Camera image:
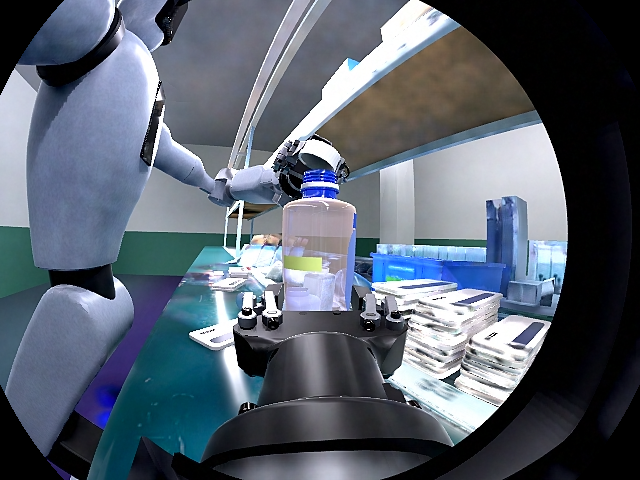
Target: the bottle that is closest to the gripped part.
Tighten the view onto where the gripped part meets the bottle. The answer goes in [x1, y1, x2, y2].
[250, 120, 350, 220]
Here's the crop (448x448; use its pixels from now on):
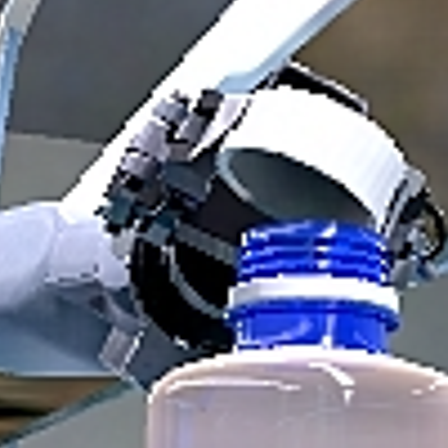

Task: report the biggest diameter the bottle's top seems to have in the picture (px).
145 px

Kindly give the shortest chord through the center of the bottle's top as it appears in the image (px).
38 px

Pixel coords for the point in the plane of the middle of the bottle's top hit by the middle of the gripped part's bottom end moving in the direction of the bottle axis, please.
[295, 234]

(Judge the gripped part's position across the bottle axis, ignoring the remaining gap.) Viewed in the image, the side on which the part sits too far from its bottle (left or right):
Left

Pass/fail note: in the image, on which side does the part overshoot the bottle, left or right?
Left

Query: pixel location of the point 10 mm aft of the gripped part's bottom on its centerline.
[316, 157]

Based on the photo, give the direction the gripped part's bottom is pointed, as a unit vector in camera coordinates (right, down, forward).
[-0.42, 0.90, -0.09]

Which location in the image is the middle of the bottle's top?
[313, 240]

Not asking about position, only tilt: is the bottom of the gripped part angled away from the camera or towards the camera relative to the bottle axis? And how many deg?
towards, 6°

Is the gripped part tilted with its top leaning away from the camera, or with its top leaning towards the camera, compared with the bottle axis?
away

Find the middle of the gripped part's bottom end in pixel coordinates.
[296, 196]

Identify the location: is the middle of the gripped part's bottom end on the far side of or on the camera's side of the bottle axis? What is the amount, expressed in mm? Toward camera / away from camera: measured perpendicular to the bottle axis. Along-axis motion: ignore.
Can't tell exactly from this view: somewhere between 13.0 mm to the camera's side and 2.0 mm to the far side. I'd look again from closer, or from another side.

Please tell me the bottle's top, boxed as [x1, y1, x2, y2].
[241, 219, 386, 258]

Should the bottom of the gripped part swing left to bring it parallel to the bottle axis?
no

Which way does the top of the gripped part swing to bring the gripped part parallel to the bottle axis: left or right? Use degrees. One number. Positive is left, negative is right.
23
